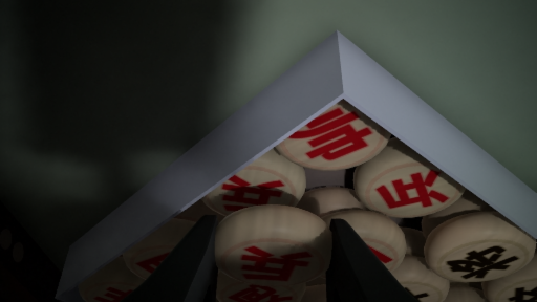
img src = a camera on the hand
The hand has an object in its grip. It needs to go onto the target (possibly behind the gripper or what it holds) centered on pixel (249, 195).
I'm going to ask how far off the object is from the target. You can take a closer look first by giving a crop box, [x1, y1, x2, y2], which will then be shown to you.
[140, 22, 420, 302]
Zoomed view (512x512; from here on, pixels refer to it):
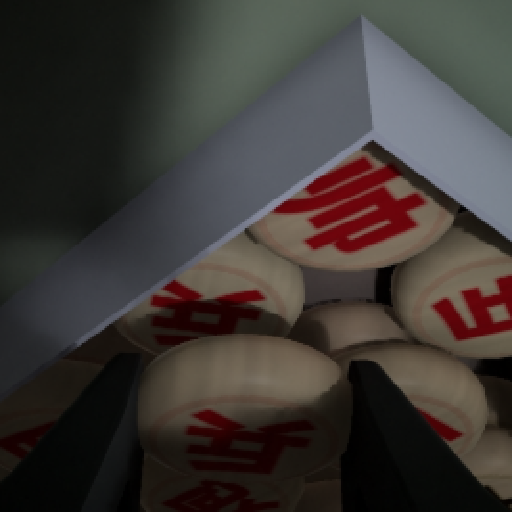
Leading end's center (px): (244, 383)
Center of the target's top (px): (201, 317)
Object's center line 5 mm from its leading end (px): (243, 420)
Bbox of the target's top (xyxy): [107, 257, 297, 368]
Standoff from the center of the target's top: 11.5 mm
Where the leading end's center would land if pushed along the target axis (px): (245, 306)
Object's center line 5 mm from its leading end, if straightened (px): (244, 420)

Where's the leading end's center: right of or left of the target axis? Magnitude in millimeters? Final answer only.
5.6 mm right

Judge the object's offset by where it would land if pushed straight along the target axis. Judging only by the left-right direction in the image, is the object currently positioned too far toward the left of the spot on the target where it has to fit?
No

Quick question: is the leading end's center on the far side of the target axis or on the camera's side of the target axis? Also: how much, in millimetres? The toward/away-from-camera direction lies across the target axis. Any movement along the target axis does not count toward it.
2.6 mm to the camera's side

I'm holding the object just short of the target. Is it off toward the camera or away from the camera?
It's off toward the camera.
